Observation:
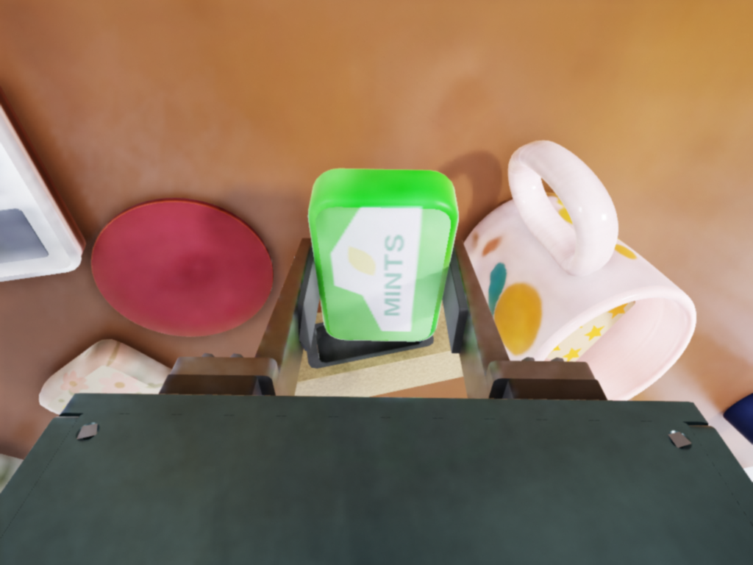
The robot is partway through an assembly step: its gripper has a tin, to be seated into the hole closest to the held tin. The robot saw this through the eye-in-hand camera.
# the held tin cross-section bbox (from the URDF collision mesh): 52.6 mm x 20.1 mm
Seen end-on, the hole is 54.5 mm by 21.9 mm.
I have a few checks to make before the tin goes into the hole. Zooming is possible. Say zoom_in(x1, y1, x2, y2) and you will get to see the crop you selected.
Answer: zoom_in(240, 140, 550, 450)
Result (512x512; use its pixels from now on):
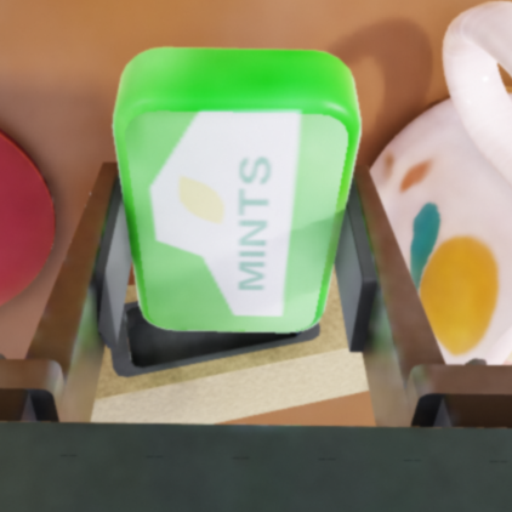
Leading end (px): (231, 307)
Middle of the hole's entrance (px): (212, 322)
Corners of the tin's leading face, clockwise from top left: (163, 281), (300, 284), (303, 335), (158, 332)
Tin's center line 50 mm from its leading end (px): (234, 190)
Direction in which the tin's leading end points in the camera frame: [-0.01, 0.66, 0.75]
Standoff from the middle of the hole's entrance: 13 mm
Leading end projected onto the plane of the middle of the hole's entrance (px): (231, 329)

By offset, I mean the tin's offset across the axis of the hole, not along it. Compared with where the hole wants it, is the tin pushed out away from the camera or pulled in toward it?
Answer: Pulled in

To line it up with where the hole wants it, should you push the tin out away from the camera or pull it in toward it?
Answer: Push out

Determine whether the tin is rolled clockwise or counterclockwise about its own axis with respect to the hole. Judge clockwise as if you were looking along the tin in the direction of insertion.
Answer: Clockwise

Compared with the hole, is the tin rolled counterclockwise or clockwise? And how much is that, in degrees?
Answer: Clockwise, 14 deg

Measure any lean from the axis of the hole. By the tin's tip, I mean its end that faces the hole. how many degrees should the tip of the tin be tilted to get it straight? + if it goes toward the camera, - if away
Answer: -2°
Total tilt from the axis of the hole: 2 deg
